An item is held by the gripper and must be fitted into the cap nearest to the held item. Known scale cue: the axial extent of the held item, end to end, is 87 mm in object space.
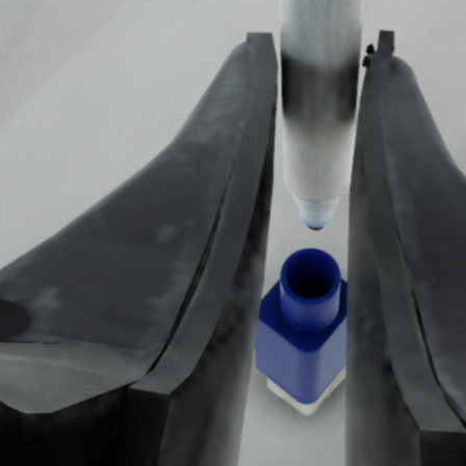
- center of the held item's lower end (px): [315, 223]
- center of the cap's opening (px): [310, 275]
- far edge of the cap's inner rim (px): [311, 252]
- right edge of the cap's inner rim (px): [335, 275]
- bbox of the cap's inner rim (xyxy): [285, 252, 335, 298]
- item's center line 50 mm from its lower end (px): [320, 33]
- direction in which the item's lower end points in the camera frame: [-0.01, 0.60, 0.80]
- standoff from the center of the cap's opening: 4.6 mm
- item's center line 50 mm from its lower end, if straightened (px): [323, 19]
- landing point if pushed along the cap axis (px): [315, 238]

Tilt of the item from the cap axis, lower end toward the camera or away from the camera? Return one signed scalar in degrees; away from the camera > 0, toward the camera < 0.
2.2

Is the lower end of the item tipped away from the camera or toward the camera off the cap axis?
away

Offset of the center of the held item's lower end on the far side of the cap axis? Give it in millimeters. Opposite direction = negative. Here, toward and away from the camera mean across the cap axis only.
6.0

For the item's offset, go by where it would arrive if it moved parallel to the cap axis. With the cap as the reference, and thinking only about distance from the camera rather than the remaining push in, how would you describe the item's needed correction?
Closer to the camera

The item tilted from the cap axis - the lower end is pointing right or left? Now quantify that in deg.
right, 0.3°

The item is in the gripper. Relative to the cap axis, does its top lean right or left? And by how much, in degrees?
left, 0.3°
